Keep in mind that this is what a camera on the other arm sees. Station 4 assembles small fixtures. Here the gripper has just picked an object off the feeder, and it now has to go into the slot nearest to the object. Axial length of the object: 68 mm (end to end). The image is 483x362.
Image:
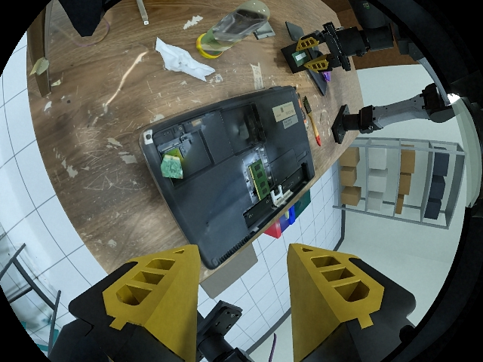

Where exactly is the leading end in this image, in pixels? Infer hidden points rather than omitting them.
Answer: x=306, y=54
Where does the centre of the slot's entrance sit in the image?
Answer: x=307, y=53
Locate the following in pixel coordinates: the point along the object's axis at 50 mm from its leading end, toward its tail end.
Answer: x=298, y=58
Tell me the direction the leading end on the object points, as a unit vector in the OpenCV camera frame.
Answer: [0.62, -0.69, 0.37]
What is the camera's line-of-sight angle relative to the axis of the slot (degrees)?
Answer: 23°
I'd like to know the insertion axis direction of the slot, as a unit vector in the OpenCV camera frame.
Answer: [0.61, -0.68, 0.41]
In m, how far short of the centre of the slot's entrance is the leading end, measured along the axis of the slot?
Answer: Hard to tell from this far: roughly 0.0000 to 0.0350 m. A closer look would settle it.
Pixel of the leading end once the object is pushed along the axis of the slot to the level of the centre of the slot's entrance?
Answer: x=307, y=54
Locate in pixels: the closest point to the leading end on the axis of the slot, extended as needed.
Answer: x=307, y=54
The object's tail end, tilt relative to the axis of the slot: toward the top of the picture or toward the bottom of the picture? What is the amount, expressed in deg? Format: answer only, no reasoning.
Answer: Down, 2°
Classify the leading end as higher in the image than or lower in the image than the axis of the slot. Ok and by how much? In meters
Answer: Unclear from this view: somewhere between 0.0070 m higher and 0.0040 m lower. A closer look or another angle would help.
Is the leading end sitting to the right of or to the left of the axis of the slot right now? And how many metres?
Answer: Can't tell exactly from this view: probably between 0.0070 m left and 0.0040 m right. I'd look again from closer, or from another side.
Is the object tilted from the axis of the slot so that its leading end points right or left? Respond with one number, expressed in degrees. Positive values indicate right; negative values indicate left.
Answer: 1
